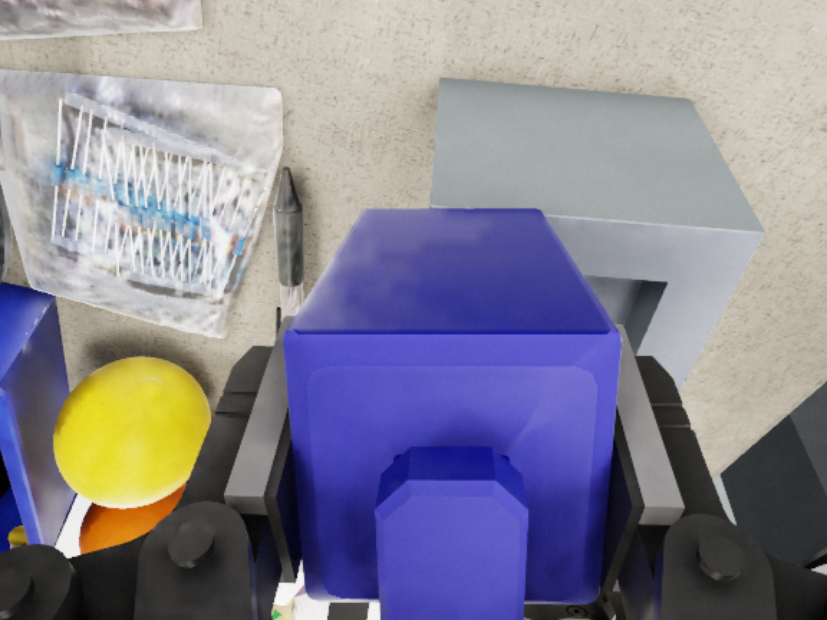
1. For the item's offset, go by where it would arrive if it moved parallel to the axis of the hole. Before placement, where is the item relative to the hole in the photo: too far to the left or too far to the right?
It's too far to the left.
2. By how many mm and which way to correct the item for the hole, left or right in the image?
30.2 mm right
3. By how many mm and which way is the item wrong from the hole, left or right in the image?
30.2 mm left
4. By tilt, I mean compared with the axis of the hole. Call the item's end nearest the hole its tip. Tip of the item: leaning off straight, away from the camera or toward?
Away
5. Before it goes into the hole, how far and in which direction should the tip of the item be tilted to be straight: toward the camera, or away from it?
24° toward the camera
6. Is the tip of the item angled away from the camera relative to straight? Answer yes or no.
yes
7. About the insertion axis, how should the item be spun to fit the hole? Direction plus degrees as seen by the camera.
CW 5°
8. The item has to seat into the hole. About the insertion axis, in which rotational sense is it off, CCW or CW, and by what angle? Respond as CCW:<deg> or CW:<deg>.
CCW:5
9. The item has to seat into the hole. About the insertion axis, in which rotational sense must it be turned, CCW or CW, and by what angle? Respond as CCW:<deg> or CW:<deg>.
CW:5
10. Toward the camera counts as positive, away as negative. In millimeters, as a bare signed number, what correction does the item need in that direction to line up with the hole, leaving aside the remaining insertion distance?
-36.0
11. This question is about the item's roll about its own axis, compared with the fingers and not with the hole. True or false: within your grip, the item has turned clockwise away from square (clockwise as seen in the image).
False
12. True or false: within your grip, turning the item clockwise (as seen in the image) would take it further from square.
False
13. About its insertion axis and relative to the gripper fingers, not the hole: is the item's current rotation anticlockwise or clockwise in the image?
anticlockwise
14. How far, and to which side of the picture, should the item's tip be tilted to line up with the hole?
4° to the right
